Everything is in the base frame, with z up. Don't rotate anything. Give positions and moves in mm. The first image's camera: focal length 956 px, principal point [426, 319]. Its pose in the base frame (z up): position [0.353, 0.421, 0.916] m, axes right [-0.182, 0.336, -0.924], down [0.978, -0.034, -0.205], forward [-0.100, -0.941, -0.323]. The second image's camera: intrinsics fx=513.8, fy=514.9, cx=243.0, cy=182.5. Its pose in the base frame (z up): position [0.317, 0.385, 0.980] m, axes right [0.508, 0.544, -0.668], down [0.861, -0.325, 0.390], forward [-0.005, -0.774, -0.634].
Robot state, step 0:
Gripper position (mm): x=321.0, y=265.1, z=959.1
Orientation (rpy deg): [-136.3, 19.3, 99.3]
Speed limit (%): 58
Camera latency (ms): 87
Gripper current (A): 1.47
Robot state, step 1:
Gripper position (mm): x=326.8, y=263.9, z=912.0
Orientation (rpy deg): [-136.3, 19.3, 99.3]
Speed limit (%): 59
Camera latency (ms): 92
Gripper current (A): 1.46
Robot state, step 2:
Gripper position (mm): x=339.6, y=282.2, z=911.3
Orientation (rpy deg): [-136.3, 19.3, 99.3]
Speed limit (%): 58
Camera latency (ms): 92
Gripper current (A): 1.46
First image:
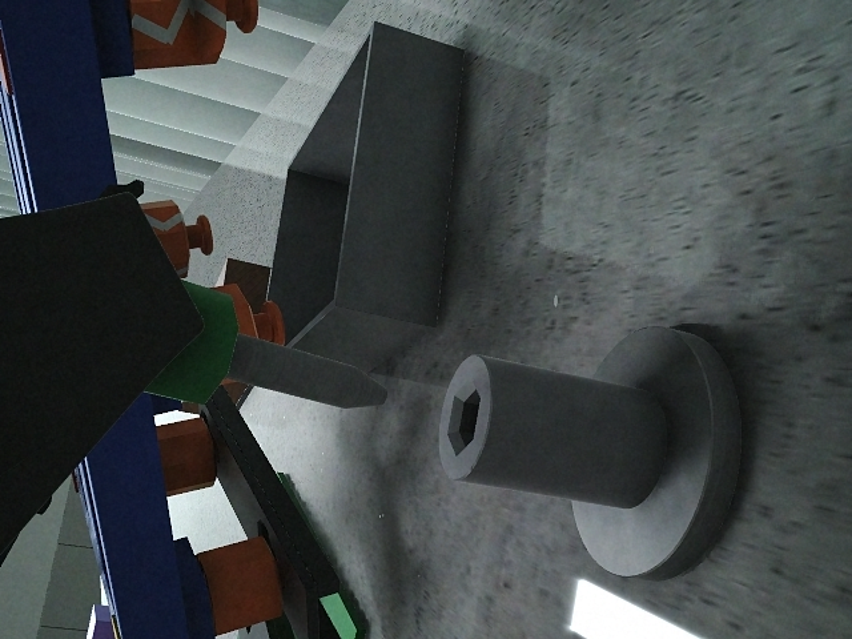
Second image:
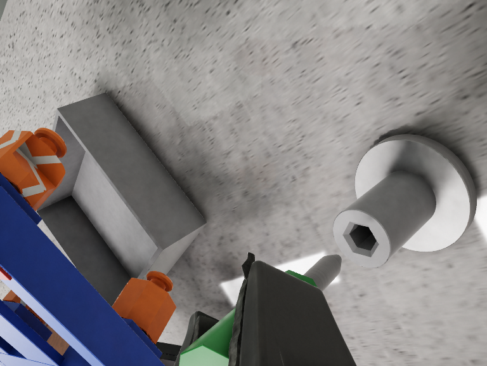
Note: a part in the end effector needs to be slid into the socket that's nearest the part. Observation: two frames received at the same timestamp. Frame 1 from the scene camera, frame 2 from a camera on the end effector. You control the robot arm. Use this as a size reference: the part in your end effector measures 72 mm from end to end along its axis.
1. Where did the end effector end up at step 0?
x=321.0, y=265.1, z=959.1
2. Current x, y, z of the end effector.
x=339.6, y=282.2, z=911.3
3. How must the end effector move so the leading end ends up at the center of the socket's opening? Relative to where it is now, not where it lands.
x=0.8, y=-1.8, z=-15.5
